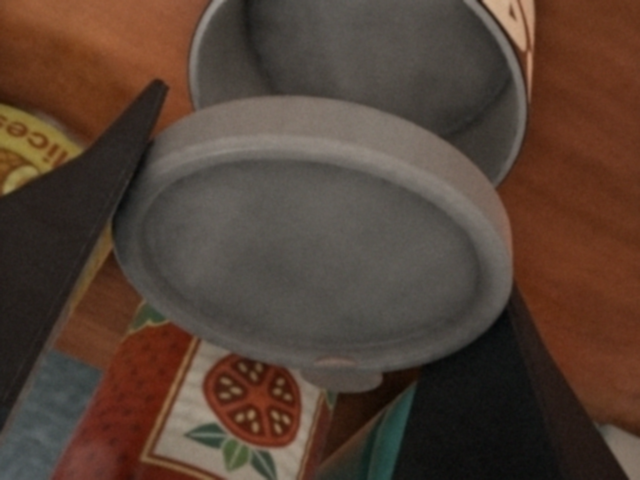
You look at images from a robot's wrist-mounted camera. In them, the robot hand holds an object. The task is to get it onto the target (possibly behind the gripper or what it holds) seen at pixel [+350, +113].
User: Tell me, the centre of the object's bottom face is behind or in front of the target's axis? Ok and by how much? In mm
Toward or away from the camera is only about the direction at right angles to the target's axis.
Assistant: 12.3 mm behind
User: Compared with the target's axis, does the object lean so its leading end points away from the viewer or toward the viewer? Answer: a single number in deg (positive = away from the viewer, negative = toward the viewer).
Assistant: -5.8
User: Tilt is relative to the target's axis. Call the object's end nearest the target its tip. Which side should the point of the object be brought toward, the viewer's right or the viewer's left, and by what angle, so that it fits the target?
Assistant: The viewer's right, 7.2°
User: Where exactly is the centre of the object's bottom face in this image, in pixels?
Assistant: [314, 238]
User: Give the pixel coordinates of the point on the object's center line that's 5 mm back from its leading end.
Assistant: [310, 261]
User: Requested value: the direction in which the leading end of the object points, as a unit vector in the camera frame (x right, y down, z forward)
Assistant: [0.13, -0.79, 0.59]
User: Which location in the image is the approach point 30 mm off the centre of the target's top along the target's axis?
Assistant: [311, 226]
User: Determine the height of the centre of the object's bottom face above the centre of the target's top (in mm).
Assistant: 20.8
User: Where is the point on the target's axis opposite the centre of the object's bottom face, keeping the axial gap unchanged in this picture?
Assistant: [324, 188]
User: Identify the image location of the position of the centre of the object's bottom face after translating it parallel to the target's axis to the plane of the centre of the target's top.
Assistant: [339, 163]
